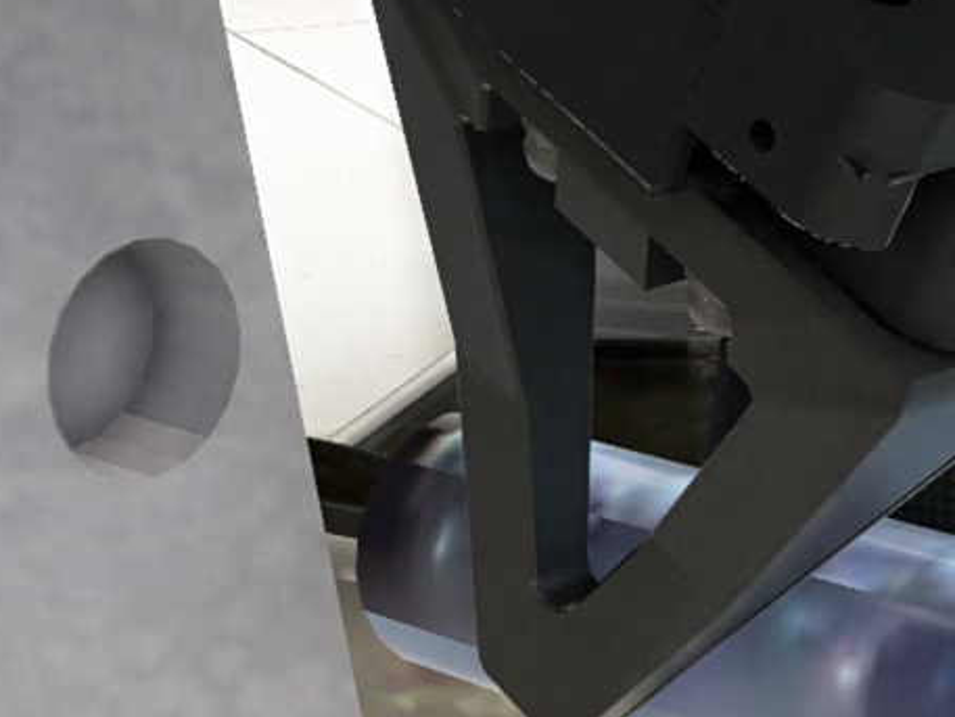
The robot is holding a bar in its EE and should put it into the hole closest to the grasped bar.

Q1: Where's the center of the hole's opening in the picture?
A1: (146, 360)

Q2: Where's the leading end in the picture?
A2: (453, 538)

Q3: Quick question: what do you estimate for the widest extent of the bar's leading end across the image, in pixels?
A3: 258 px

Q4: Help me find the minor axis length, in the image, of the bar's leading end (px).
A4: 182 px

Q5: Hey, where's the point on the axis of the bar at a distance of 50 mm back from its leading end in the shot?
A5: (823, 650)

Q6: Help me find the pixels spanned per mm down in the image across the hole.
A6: 9.0

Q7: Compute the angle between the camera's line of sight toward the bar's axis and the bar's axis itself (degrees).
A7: 45°

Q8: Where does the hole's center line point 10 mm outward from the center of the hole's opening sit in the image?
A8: (202, 375)

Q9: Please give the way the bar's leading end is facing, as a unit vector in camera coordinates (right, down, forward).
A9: [-0.62, -0.18, 0.77]

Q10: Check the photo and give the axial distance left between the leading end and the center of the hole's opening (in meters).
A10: 0.047 m

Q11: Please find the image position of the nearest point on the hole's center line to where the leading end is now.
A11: (431, 439)

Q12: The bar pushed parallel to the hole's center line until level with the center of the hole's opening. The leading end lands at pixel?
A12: (169, 450)

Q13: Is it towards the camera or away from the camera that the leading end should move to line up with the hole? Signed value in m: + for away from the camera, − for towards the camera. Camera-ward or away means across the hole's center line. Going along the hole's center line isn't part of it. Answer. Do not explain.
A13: -0.007

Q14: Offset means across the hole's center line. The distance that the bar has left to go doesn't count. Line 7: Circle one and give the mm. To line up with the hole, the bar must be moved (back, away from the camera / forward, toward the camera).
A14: Forward, toward the camera, 7 mm

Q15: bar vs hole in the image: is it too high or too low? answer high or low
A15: low

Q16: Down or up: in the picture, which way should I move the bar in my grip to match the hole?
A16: up

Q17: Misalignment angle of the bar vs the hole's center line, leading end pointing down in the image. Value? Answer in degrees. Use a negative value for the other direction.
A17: 0
